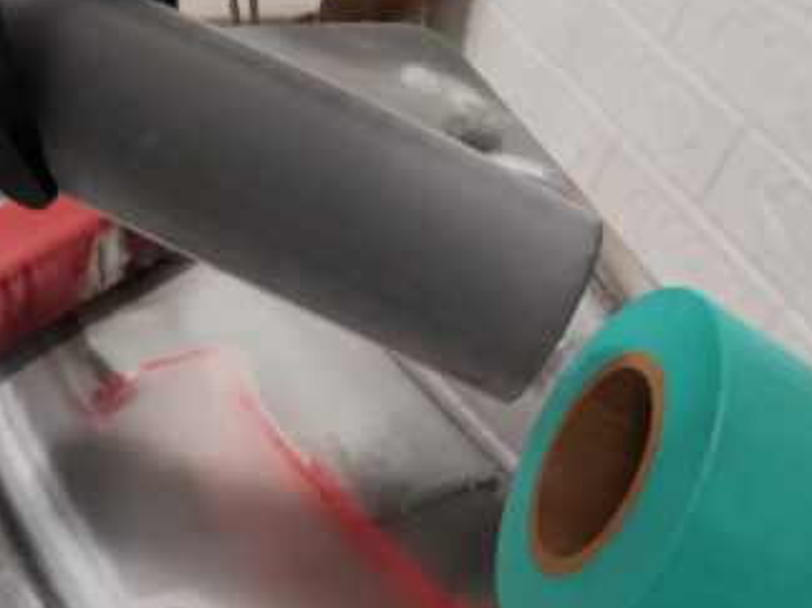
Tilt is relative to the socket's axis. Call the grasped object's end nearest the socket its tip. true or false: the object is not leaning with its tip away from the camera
true
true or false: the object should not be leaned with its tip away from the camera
false
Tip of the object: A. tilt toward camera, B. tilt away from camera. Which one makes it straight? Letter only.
B
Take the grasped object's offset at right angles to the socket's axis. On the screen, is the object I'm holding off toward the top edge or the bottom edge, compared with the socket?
top
